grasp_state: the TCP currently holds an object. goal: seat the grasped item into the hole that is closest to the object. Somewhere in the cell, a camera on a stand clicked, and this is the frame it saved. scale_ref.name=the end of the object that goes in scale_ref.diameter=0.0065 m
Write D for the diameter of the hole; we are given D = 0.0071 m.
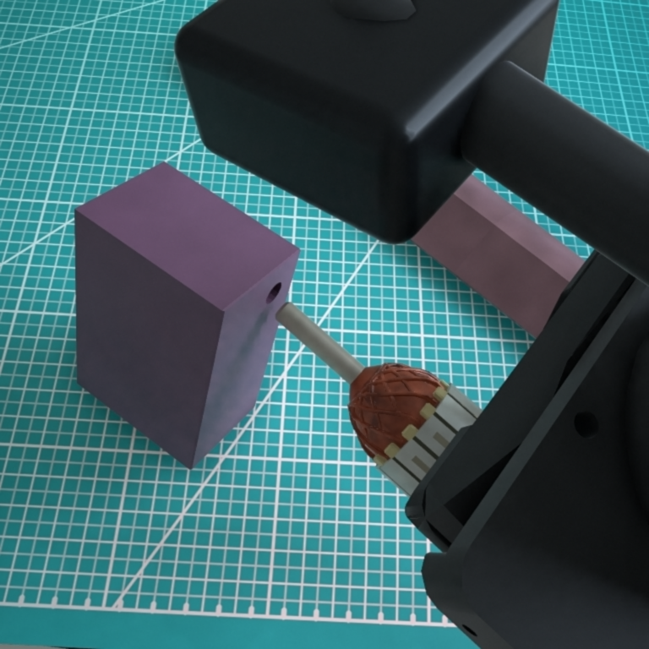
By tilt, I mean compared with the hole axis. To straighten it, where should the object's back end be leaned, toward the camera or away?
It should be leaned toward the camera.
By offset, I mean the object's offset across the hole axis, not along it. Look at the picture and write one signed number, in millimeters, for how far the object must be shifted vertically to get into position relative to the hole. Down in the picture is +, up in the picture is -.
-2 mm
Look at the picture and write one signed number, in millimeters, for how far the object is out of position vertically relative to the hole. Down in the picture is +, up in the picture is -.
+2 mm
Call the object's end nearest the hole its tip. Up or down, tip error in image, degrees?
Up 8°
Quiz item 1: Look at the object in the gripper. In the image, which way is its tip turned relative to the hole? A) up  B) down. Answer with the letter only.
A
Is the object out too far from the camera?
Yes
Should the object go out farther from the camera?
No
